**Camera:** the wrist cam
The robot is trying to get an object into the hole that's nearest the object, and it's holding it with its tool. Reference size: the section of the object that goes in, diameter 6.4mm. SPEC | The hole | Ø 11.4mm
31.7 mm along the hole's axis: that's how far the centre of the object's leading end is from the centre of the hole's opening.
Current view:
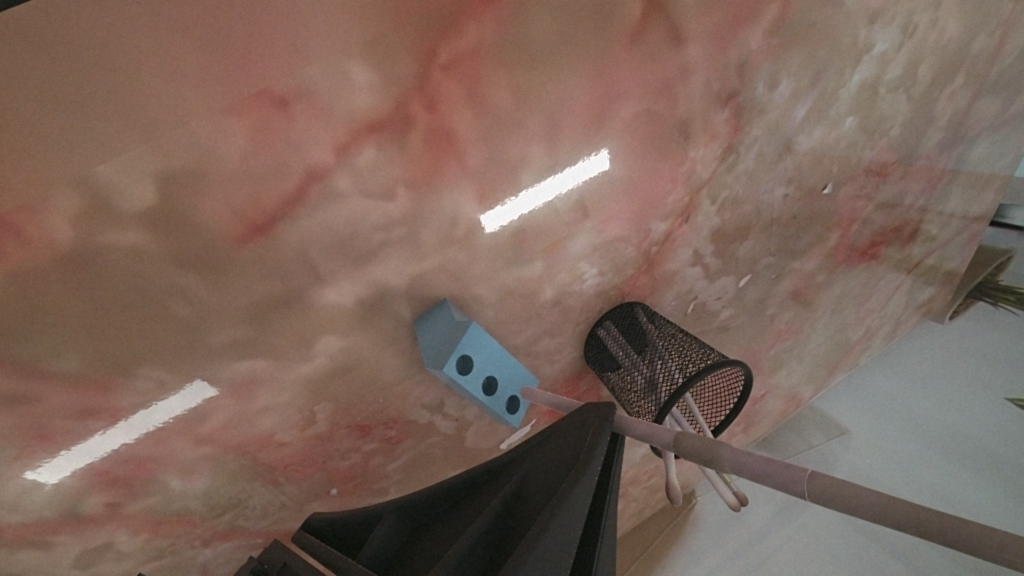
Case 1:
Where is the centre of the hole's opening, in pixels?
(490, 385)

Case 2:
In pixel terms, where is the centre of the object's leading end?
(522, 391)

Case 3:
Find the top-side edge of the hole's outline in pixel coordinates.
(492, 375)

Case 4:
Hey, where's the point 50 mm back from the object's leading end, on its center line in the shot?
(604, 418)

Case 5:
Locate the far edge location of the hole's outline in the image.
(497, 387)

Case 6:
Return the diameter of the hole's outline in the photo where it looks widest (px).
21 px

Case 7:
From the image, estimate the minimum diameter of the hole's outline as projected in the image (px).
16 px

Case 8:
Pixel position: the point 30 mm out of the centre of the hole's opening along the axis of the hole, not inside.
(526, 392)

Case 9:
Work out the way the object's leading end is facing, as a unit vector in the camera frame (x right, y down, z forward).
[-0.58, 0.05, 0.82]

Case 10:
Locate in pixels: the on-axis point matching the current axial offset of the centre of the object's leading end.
(528, 392)

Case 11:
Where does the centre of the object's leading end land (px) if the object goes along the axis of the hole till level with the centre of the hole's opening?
(484, 384)

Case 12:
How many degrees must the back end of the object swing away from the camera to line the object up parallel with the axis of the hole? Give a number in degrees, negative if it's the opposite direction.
4

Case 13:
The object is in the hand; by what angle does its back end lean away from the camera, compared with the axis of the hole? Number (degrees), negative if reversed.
-4

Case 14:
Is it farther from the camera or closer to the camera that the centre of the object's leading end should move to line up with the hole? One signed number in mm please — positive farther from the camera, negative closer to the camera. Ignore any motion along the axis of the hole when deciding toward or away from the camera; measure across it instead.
4

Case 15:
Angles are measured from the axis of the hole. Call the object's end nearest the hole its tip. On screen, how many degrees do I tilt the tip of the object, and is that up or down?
5°, down
